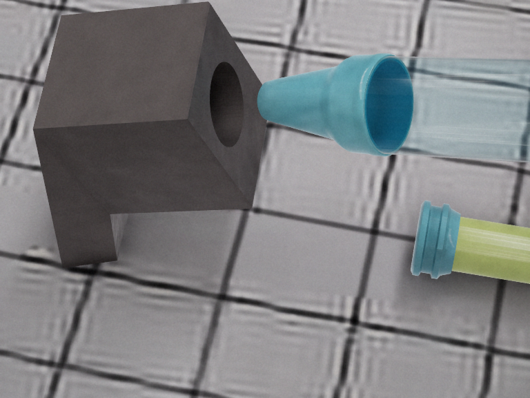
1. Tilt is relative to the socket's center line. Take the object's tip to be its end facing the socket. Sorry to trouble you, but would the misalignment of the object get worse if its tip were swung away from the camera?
Yes
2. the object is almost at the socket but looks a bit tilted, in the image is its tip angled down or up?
its tip is angled up.
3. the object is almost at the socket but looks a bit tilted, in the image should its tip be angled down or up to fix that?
its tip should be angled down.
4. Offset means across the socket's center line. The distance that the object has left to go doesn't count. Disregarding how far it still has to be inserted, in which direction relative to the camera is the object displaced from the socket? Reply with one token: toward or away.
away
